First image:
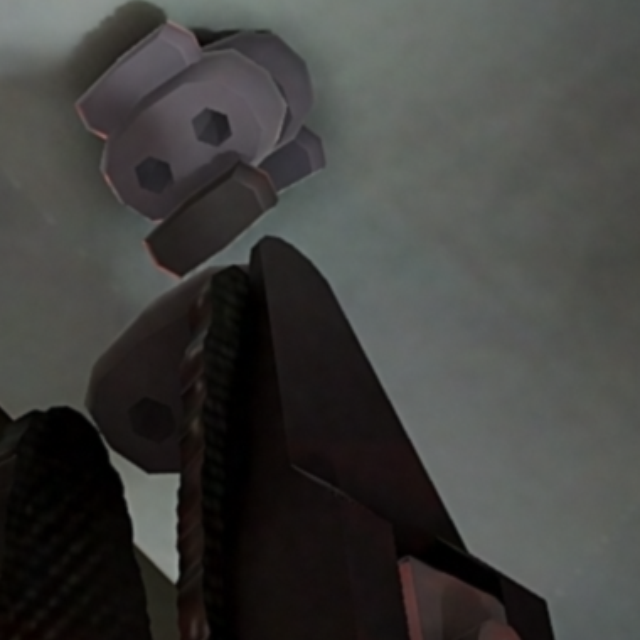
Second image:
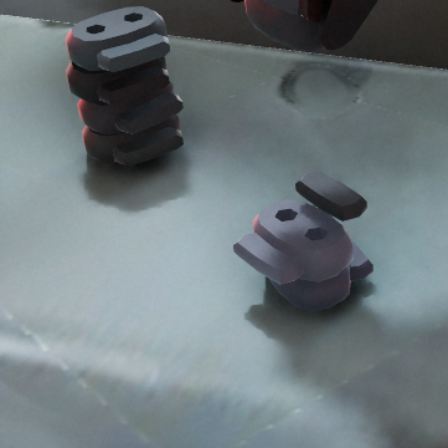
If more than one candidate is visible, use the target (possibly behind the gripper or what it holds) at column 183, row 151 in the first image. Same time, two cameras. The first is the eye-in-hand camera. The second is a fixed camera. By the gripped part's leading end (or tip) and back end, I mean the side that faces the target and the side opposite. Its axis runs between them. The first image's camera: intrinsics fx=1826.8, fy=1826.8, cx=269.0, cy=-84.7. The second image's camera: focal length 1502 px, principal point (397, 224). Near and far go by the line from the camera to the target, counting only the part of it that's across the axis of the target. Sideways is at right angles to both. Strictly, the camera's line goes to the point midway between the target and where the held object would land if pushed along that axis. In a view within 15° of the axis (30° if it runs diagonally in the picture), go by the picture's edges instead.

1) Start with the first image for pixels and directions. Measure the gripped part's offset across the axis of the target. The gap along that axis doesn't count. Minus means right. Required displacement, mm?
12 mm

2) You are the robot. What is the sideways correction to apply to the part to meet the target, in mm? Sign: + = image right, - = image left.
-12 mm
